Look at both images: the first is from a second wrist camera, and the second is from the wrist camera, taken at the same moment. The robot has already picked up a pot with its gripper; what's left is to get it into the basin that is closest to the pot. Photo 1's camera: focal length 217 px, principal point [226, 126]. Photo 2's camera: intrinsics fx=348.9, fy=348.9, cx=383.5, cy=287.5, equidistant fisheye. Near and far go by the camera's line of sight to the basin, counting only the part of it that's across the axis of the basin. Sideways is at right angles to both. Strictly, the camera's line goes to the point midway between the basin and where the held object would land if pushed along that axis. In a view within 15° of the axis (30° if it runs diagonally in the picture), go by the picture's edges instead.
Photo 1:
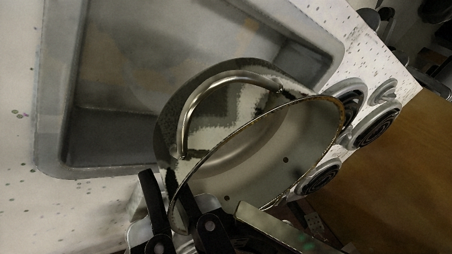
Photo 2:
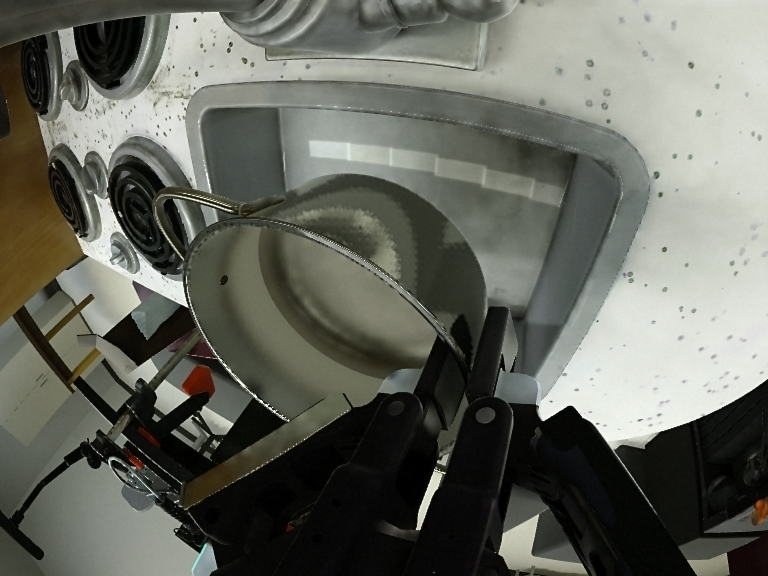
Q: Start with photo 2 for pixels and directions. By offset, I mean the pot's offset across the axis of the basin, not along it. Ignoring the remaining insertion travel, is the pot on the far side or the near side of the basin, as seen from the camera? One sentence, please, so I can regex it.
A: It is on the near side.
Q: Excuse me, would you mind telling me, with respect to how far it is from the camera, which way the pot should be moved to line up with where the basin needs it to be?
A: Farther from the camera
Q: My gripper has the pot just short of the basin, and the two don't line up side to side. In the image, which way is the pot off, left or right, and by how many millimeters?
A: Right, 9.0 mm
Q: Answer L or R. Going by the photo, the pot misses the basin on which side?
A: R
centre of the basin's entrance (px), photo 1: [223, 104]
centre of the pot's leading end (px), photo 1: [221, 118]
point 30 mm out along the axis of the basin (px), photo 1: [239, 126]
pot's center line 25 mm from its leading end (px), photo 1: [236, 139]
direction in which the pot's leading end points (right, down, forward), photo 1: [-0.48, -0.65, 0.59]
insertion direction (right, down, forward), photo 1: [-0.46, -0.66, 0.59]
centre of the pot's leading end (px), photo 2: [371, 279]
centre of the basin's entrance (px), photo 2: [365, 258]
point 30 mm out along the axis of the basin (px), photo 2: [340, 291]
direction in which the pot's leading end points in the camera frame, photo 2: [0.38, -0.59, 0.71]
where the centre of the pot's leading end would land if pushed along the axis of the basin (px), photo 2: [385, 260]
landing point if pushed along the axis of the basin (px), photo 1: [212, 105]
